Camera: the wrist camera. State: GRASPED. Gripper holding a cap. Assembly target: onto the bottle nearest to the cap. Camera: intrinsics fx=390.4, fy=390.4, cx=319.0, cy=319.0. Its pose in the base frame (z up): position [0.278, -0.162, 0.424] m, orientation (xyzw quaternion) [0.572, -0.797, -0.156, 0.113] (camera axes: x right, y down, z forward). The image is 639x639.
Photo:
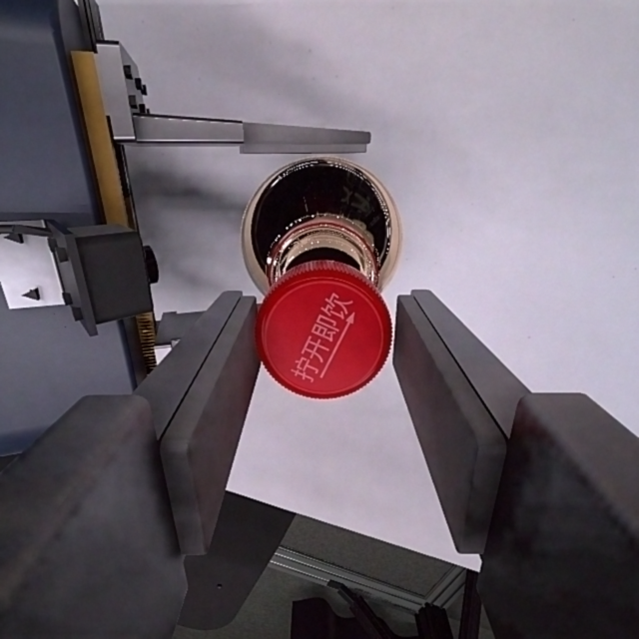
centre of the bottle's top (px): [323, 291]
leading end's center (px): [323, 322]
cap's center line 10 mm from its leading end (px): [323, 335]
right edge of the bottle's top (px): [375, 289]
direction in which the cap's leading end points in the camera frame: [0.00, -0.28, 0.96]
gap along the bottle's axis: 5.6 mm
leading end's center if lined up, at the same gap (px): [324, 298]
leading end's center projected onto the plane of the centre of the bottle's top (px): [322, 313]
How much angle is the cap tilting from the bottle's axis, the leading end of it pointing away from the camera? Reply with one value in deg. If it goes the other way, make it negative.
6
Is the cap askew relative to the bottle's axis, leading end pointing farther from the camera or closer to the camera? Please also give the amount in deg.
6° farther
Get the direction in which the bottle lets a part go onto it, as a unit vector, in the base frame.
[0.00, 0.00, -1.00]
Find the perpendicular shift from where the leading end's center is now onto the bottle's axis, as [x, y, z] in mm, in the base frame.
[5.6, -2.1, 0.0]
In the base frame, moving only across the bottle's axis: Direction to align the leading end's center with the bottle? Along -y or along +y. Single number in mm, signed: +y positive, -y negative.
-2.1
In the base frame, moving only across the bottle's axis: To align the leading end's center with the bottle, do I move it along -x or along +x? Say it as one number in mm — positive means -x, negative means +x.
-5.6
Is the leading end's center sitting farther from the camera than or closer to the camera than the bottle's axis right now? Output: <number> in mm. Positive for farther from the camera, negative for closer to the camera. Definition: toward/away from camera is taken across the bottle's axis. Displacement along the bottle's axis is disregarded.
6.0
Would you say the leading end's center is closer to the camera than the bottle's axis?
no
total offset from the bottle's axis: 6.0 mm
